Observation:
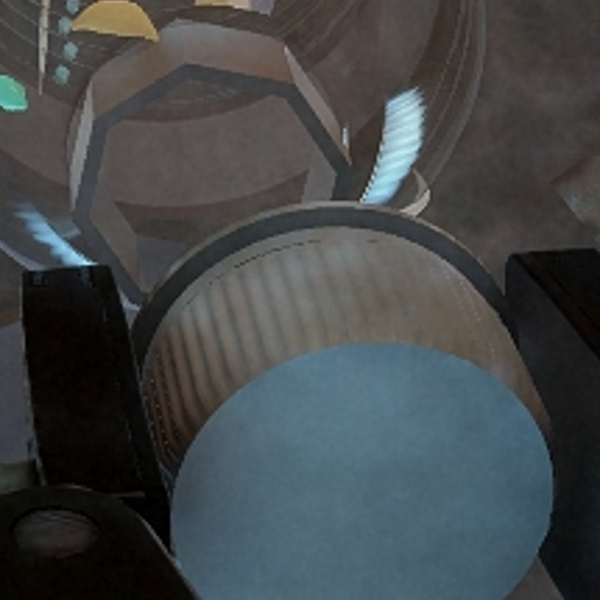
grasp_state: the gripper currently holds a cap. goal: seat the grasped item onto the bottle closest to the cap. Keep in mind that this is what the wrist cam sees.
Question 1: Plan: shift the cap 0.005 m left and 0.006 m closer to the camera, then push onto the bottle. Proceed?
No. Swing the cap's back end 3 degrees left and 7 degrees closer to the camera, pivoting on its leading end. Then make that move, and guide it straight on.
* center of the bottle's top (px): (212, 195)
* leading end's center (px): (318, 375)
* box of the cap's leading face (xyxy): [118, 198, 516, 541]
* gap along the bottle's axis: 0.022 m
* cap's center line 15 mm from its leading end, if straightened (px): (344, 480)
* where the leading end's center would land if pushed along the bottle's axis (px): (287, 250)
